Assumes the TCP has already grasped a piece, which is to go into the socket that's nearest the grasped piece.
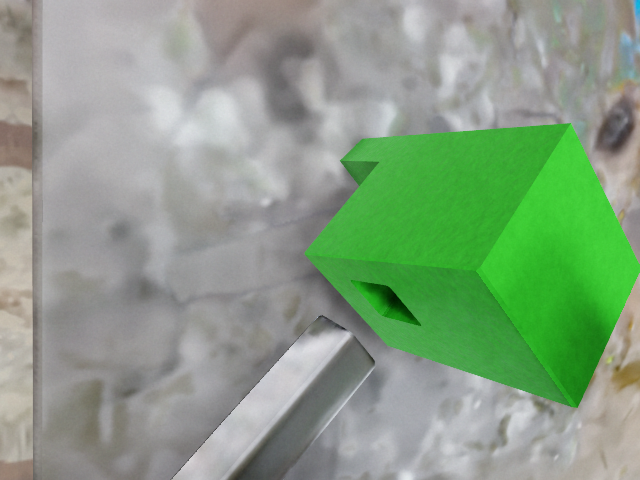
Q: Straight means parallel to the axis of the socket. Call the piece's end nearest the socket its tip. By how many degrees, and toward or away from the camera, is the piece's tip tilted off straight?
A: 3.9 degrees, toward the camera.

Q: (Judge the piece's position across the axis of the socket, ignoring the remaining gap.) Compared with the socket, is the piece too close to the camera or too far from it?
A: Too far

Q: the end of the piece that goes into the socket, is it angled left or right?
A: right

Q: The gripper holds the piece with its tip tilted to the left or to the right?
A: The tip is tilted to the right.

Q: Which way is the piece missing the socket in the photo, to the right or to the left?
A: It's missing it to the left.

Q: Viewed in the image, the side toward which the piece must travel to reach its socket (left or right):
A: Right
